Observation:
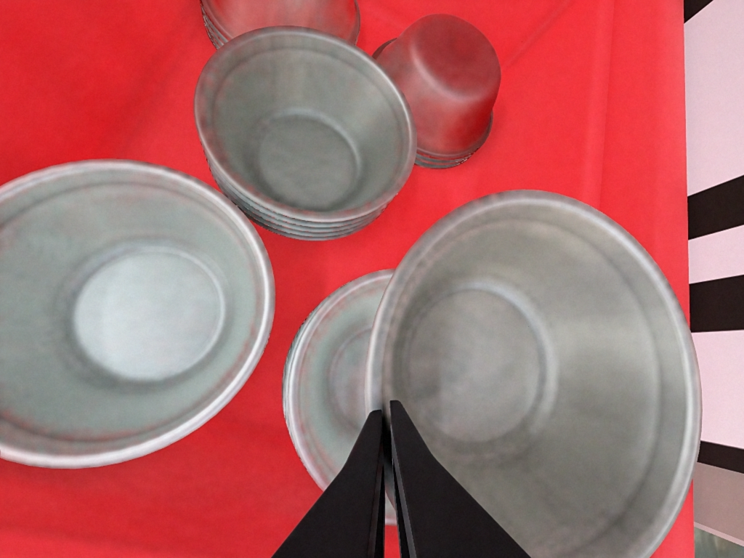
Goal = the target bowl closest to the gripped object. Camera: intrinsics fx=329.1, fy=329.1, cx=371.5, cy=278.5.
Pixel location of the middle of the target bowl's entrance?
(413, 385)
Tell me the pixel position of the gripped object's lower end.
(475, 363)
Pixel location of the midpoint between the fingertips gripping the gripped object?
(386, 419)
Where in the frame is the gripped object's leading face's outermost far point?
(545, 372)
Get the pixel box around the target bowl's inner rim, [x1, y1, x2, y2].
[299, 276, 508, 513]
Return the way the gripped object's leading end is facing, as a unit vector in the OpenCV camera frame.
[-0.26, 0.14, 0.96]
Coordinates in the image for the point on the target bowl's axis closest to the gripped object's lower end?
(443, 392)
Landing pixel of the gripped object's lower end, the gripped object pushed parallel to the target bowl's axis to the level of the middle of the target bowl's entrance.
(442, 362)
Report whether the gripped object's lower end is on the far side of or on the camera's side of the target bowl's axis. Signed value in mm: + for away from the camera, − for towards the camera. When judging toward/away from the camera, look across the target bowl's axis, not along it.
18.3
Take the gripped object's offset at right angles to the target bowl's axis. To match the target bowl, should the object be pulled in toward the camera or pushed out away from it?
Pulled in
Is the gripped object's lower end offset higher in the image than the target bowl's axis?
Yes
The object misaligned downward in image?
No
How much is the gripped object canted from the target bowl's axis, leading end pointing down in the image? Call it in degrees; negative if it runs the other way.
-4.6
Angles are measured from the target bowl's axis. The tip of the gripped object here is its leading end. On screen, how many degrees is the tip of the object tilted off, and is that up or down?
4.6°, up
